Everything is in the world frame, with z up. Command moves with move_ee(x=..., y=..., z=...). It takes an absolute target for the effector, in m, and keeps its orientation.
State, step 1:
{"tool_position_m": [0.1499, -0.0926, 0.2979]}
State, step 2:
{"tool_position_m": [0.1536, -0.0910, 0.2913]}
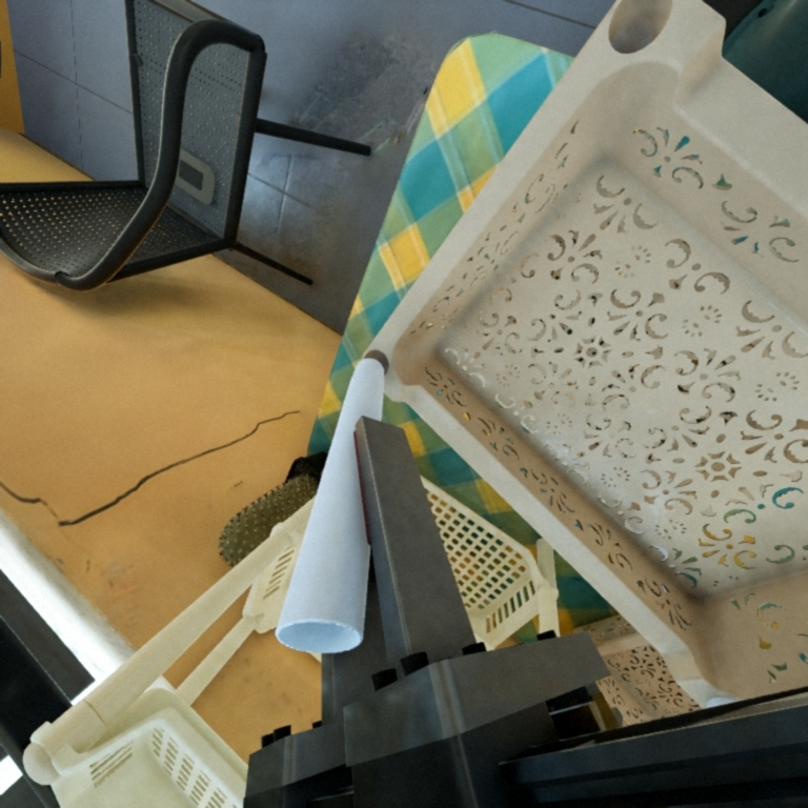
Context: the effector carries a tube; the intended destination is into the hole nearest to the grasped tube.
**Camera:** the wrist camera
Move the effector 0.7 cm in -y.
move_ee(x=0.1536, y=-0.0980, z=0.2913)

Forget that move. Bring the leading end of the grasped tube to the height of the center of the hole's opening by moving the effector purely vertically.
move_ee(x=0.1536, y=-0.0910, z=0.2836)

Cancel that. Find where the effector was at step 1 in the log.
[0.1499, -0.0926, 0.2979]
